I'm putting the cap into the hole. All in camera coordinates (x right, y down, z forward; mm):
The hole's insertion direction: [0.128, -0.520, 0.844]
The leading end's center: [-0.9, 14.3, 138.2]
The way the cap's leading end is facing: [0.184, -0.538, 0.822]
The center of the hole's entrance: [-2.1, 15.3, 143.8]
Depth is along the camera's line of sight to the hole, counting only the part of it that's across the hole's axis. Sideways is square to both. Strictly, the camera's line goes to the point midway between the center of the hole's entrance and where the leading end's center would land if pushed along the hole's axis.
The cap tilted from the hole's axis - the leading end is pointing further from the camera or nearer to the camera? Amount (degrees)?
2° nearer

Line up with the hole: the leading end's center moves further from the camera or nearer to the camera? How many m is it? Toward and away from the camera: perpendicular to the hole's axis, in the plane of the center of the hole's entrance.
0.0041 m further

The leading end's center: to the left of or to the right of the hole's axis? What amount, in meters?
0.0011 m right

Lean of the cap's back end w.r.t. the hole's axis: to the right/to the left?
Left
